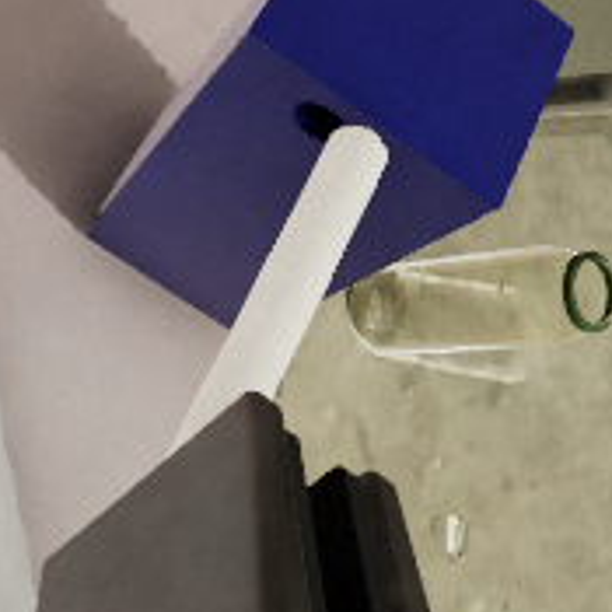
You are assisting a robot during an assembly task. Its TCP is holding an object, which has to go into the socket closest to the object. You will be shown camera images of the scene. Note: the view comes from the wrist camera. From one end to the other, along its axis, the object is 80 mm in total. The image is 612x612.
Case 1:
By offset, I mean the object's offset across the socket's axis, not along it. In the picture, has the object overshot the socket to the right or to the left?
It has overshot to the right.

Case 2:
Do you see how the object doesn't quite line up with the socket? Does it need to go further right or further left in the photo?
It needs to go further left.

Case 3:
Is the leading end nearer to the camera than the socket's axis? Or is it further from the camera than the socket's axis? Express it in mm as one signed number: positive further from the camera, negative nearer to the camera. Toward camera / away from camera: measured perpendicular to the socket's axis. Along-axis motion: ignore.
-9.1

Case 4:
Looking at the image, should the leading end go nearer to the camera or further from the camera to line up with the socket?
Further

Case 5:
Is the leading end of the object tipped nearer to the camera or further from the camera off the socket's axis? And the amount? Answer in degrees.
Nearer, 3°

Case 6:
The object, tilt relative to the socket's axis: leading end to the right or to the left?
Left

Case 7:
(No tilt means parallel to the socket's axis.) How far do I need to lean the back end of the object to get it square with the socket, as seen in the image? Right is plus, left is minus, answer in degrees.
-2°

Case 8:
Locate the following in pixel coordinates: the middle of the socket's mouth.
(320, 123)

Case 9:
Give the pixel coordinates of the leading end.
(365, 136)

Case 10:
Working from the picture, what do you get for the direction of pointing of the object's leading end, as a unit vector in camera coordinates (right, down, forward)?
[0.43, -0.84, 0.32]

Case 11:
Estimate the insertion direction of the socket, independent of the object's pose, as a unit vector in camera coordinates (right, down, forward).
[0.45, -0.81, 0.37]

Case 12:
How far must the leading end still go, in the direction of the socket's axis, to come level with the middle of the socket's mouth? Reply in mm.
4.3 mm

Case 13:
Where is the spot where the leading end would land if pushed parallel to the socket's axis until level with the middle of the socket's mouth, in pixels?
(379, 109)
